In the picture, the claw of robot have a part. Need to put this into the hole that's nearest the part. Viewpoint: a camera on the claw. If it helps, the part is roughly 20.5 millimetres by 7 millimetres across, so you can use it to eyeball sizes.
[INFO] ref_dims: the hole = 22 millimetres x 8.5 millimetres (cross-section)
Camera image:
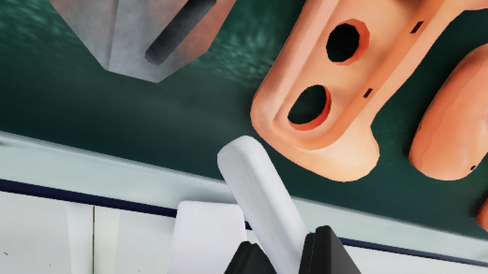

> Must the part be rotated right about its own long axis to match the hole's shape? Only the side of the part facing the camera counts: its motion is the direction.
Yes
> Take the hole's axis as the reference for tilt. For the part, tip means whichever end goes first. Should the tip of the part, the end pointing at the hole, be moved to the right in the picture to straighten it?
No
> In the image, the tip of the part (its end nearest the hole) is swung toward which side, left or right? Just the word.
right
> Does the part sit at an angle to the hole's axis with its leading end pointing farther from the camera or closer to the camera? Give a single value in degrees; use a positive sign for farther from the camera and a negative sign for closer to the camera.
2
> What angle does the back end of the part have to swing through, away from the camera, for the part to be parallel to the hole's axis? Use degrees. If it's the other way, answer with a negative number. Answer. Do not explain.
2
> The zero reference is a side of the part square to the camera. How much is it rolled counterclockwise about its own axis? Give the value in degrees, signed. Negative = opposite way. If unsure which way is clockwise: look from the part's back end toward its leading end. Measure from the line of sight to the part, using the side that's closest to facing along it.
-32
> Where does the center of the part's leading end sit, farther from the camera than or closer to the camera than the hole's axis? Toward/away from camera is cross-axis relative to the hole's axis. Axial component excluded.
Farther
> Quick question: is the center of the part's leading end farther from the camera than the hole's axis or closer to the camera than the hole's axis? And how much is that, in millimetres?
13.0 mm farther
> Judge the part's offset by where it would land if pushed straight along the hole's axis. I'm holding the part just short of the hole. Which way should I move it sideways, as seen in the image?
Right.
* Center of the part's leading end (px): [229, 142]
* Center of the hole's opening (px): [179, 28]
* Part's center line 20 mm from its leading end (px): [260, 198]
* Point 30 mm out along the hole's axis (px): [258, 129]
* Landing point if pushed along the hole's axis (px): [172, 70]
